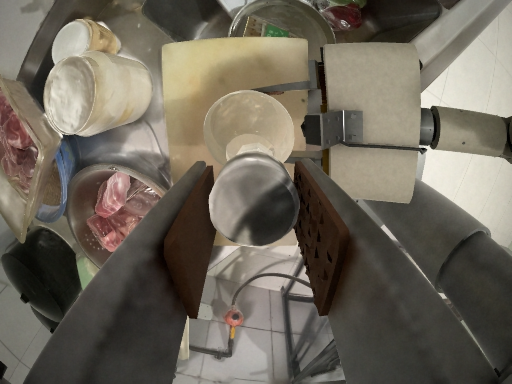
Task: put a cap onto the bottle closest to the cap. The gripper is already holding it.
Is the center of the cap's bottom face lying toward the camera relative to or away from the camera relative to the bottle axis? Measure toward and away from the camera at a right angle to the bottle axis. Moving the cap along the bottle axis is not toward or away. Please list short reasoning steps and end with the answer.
Leading end at (253, 188), bottle at (253, 170)
Gap along the axis ≈ 32.7 mm
Pushed straight on, it lands at (254, 164)
Its miss has a component of 6.2 px toward the camera
Scale that way ≈ 1.81 px/mm
Offset = 6.2 / 1.81 = 3.4 mm
=> toward

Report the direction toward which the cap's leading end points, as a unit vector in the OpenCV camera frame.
[-0.01, -0.40, 0.92]

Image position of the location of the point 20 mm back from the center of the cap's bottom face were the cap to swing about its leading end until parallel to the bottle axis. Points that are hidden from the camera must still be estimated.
(253, 212)
